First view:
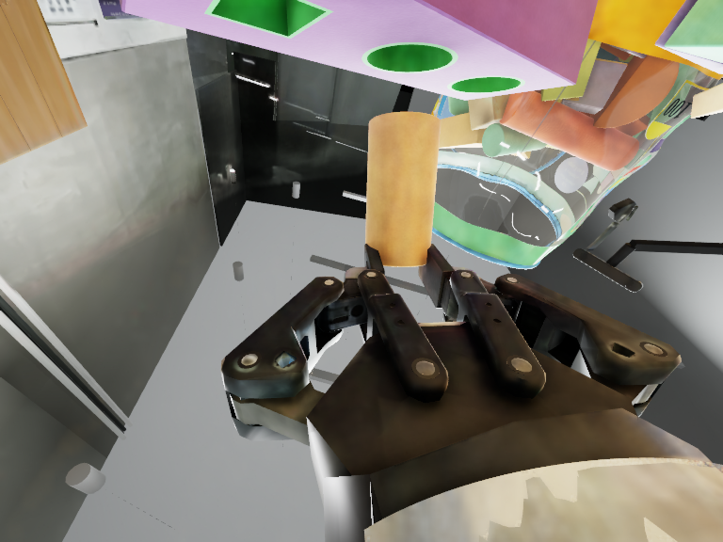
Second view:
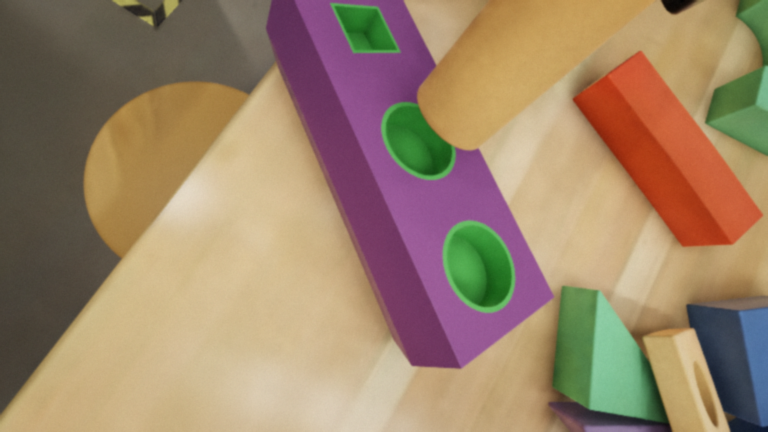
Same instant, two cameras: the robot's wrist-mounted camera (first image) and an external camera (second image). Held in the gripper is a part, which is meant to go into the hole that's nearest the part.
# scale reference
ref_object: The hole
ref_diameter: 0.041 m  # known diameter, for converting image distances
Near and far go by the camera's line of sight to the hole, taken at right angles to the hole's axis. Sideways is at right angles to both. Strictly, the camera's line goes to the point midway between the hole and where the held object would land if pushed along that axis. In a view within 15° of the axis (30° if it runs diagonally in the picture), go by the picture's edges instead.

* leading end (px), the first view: [404, 122]
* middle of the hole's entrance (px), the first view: [408, 60]
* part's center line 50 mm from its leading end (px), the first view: [399, 217]
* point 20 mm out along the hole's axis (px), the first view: [405, 107]
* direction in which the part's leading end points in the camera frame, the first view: [0.02, -0.97, -0.23]
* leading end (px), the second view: [450, 116]
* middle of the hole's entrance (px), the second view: [420, 139]
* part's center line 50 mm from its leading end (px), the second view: [544, 21]
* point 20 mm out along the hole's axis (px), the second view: [443, 117]
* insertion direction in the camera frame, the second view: [-0.45, 0.34, 0.83]
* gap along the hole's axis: 26.4 mm
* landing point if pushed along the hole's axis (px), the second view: [418, 145]
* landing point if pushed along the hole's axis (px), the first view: [408, 62]
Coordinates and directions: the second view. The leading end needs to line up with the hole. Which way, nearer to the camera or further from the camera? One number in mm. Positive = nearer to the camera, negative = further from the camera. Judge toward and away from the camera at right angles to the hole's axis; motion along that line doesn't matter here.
-3.9
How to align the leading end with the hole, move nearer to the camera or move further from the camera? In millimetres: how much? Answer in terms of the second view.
further, 3.9 mm
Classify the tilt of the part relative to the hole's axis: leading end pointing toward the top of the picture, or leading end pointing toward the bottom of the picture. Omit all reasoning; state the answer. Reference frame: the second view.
down
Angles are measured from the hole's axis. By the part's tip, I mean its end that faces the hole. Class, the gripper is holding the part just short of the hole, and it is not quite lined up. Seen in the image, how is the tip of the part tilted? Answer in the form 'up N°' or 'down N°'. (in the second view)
down 2°
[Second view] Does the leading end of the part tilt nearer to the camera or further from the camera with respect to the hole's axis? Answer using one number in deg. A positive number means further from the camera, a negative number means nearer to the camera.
-8
